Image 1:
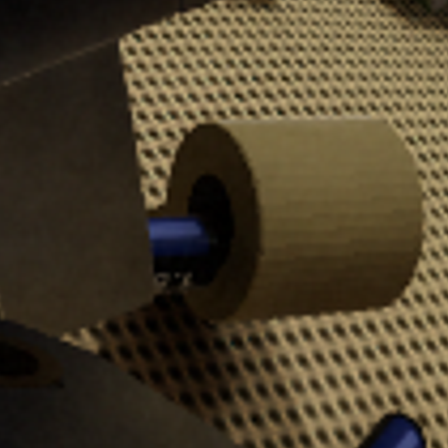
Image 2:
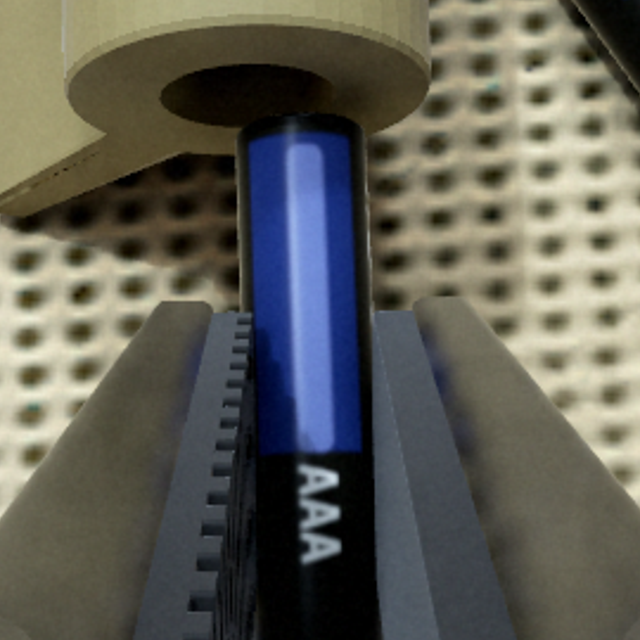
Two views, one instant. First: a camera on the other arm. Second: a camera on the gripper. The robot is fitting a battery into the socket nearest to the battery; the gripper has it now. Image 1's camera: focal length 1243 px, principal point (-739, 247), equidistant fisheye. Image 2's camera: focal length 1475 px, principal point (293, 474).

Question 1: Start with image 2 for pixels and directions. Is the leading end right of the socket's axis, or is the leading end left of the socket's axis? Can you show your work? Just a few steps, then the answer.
Leading end at (300, 129), socket at (248, 97)
Gap along the axis ≈ 2.1 mm
Pushed straight in, it lands at (299, 104)
Its miss has a component of 50.3 px right
Scale that way ≈ 12.36 px/mm
Offset = 50.3 / 12.36 = 4.1 mm
Answer: right
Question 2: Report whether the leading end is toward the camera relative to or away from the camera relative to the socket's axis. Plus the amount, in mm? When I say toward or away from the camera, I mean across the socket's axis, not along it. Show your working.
Image 2: leading end at (300, 129), socket at (248, 97)
Image 1: leading end at (204, 252), socket at (209, 222)
Let g be the gap along the axis, d the offset away from image 2's camera, and s the offset to the right in image 2
s ≈ 4.1 mm
In image 2 it looks 2.6 mm out along the axis: 0.94 g + 0.35 d - 0.01 s = 2.6
In image 1 it looks 4.2 mm across the axis (down is positive): 0.69 d + 0.72 s = 4.2
Solving: g = 2.1 mm, d = 1.8 mm
Answer: away, 1.8 mm
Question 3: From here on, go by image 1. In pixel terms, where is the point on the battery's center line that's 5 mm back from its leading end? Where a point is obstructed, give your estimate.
(176, 253)
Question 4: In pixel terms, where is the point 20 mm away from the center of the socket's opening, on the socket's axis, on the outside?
(96, 228)
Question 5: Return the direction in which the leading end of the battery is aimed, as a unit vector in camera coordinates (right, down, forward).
[0.98, -0.04, -0.21]
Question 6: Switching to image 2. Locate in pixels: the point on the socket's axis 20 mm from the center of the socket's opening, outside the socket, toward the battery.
(256, 342)
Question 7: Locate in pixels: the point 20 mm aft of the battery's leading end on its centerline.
(309, 371)
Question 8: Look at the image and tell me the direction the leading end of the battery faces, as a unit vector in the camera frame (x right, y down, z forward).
[-0.04, -0.99, 0.12]
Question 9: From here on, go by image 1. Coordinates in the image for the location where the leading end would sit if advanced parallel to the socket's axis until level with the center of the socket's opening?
(215, 251)
